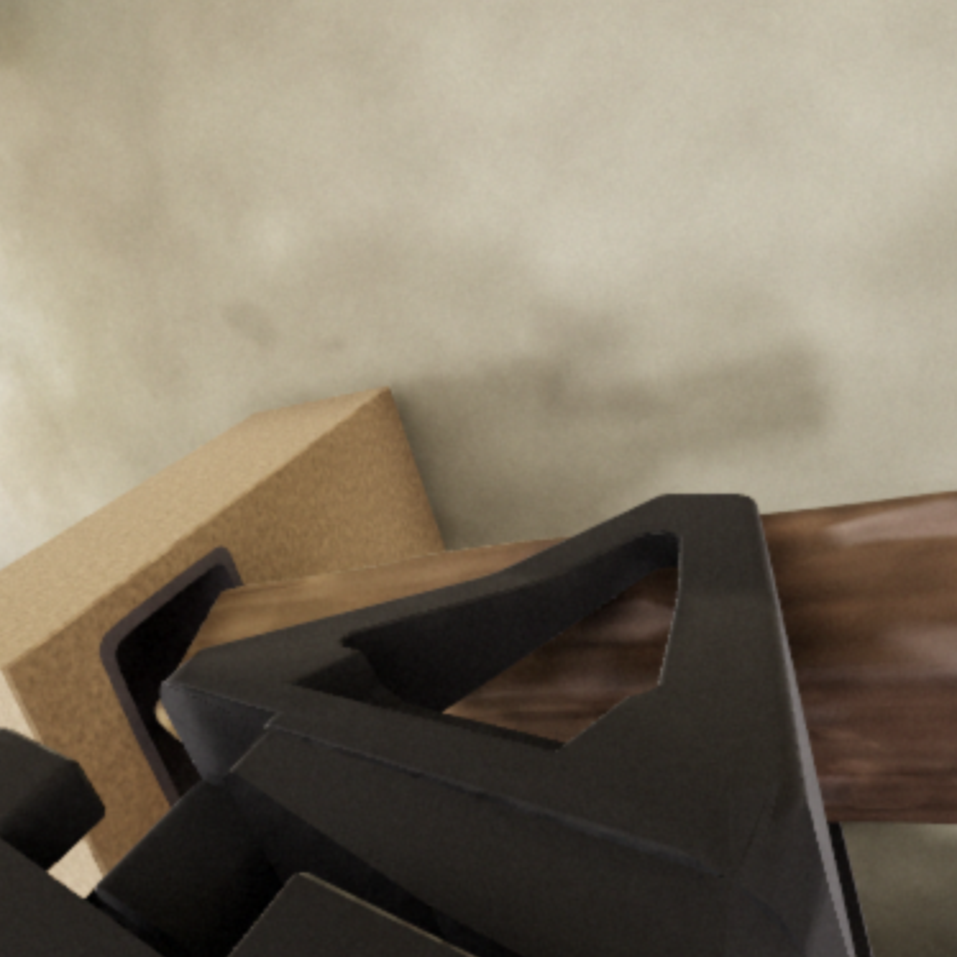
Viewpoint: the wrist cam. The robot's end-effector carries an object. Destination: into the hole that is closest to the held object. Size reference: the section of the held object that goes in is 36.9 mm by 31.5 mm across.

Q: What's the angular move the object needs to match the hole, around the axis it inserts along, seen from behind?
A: 18 degrees clockwise
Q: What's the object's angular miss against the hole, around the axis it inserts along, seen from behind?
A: 18 degrees counterclockwise
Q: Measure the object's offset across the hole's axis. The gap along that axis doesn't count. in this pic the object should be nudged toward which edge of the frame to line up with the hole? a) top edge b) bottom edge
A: a
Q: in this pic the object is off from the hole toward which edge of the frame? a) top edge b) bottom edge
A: b
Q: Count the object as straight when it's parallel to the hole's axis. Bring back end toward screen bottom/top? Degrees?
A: Toward screen bottom, 5°
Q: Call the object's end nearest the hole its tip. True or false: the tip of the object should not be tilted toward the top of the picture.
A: False
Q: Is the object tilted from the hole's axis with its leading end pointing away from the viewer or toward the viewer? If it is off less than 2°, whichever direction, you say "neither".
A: neither
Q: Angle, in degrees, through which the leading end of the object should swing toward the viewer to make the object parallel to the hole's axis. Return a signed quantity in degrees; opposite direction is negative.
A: -1
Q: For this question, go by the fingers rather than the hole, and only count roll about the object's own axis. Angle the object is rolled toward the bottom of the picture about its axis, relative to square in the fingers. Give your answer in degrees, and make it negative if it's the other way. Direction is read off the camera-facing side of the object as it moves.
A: 13
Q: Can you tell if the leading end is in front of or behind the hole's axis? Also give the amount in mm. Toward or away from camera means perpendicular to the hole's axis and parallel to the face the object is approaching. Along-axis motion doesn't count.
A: Behind, 2.7 mm
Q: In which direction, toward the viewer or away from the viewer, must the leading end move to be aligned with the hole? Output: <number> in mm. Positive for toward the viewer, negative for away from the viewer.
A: 2.7
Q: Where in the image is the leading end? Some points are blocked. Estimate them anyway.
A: [235, 700]
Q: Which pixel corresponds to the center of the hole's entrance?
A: [205, 680]
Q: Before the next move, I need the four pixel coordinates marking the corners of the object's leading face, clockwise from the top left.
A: [217, 585], [306, 690], [253, 821], [145, 713]
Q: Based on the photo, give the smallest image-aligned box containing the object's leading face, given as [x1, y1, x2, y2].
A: [145, 585, 306, 821]
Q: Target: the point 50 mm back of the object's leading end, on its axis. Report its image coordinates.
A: [449, 686]
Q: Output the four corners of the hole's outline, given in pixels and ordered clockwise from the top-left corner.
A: [109, 648], [222, 556], [284, 707], [187, 818]
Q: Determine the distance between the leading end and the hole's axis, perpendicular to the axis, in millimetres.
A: 4.4 mm
